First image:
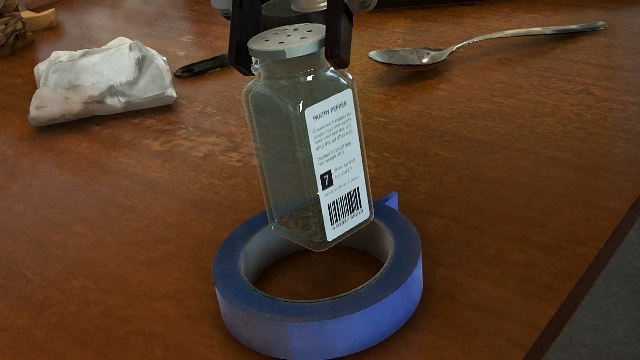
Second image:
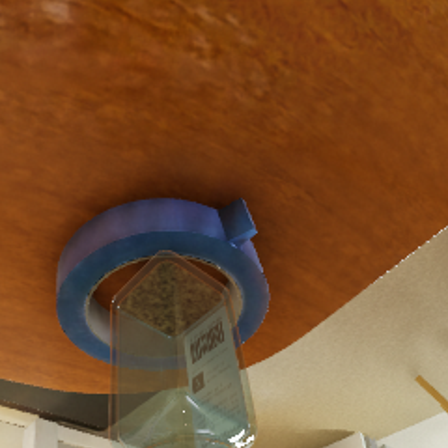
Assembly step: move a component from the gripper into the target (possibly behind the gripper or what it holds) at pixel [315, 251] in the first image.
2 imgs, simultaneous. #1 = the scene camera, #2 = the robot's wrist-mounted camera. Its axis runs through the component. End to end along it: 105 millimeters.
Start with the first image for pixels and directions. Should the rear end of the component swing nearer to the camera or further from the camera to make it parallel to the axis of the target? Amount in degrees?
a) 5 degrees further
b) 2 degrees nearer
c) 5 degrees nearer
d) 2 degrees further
c
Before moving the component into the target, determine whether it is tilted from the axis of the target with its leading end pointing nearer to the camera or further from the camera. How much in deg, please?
5 degrees nearer
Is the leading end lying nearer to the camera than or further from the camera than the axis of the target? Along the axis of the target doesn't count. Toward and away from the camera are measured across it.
further
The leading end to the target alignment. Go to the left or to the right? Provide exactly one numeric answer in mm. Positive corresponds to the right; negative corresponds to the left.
-6
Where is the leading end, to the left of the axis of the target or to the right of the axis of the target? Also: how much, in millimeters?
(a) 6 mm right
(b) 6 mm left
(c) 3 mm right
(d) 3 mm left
a
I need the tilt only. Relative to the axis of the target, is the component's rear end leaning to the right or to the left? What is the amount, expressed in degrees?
0 degrees
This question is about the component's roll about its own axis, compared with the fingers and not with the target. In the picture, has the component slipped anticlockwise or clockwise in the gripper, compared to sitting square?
clockwise
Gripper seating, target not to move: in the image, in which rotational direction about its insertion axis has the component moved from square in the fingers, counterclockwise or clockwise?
Clockwise
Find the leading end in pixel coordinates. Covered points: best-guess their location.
[322, 225]
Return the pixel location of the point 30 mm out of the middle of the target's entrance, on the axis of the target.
[306, 203]
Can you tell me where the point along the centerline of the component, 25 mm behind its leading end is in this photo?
[315, 184]
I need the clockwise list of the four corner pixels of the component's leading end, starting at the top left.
[268, 231], [325, 199], [377, 219], [319, 255]
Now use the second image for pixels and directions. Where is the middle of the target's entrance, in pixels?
[164, 312]
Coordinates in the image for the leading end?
[169, 293]
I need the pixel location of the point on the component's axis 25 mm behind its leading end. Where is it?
[173, 330]
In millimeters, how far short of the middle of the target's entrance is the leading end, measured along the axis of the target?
4 mm
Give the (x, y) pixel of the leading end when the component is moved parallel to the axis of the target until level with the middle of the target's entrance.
[169, 288]
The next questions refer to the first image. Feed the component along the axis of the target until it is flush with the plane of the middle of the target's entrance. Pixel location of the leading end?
[323, 231]
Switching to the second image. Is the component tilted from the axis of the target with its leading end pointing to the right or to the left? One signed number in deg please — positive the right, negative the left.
1
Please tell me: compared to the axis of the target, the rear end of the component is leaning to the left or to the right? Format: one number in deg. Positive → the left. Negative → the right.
1
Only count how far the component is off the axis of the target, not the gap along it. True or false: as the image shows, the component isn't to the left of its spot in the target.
True
